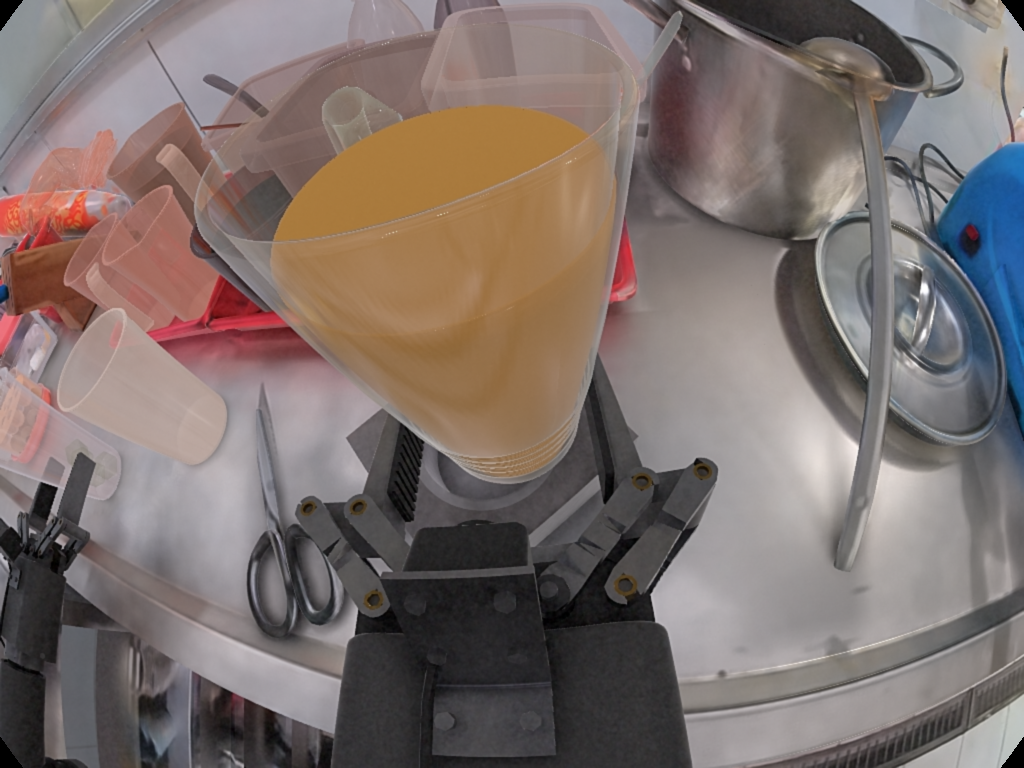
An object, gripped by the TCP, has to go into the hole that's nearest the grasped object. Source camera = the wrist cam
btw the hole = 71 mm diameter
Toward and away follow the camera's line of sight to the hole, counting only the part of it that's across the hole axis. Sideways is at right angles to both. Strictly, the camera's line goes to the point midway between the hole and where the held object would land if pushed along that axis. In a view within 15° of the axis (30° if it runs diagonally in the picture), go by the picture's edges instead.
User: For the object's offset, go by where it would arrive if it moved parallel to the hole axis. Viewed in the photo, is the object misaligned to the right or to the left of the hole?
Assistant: Right
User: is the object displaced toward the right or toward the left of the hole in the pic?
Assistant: toward the right
